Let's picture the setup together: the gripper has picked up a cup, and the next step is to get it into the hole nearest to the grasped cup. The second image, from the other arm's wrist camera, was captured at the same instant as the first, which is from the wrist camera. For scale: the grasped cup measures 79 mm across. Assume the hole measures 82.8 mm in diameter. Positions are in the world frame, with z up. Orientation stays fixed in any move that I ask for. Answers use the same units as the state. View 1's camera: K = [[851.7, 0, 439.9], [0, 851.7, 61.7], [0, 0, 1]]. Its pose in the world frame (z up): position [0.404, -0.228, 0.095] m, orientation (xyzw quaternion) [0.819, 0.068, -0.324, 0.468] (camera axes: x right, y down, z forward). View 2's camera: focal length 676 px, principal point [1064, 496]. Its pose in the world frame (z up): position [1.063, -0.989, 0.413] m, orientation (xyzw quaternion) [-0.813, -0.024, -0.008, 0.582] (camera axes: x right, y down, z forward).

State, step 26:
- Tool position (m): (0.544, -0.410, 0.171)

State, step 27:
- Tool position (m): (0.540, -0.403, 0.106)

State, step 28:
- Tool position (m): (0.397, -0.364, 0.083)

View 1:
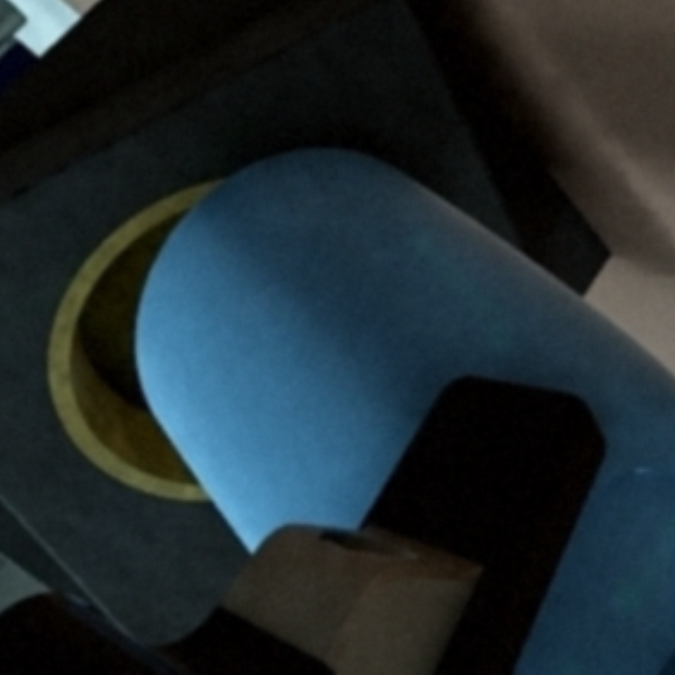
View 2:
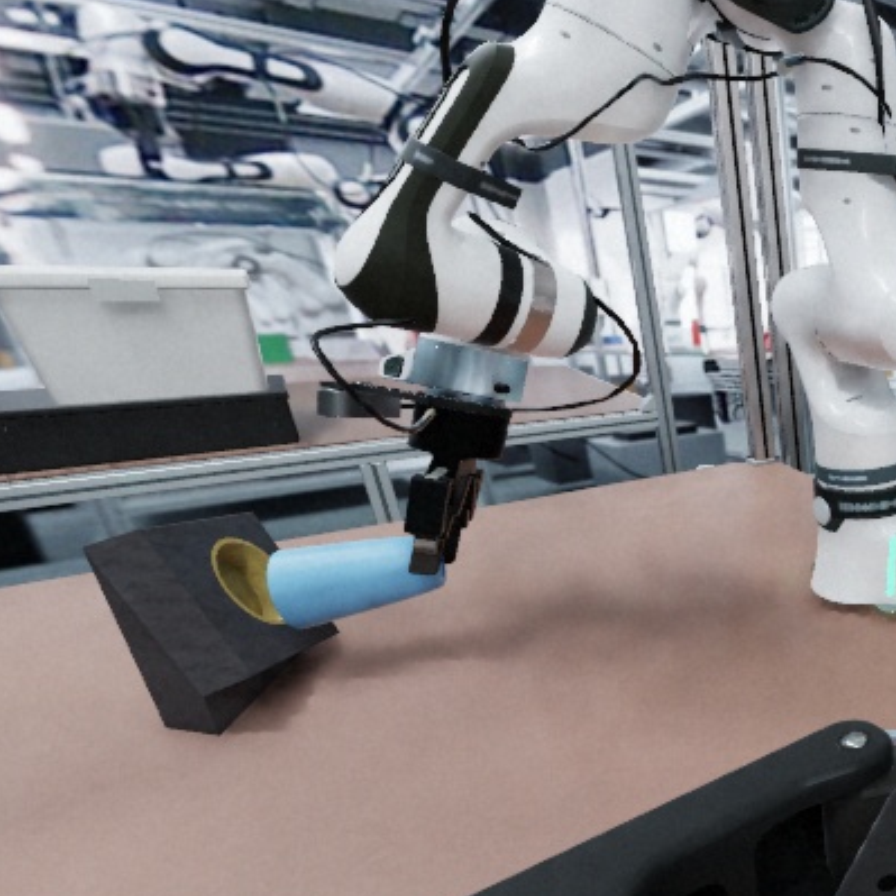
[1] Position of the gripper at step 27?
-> (0.540, -0.403, 0.106)
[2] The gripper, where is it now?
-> (0.397, -0.364, 0.083)
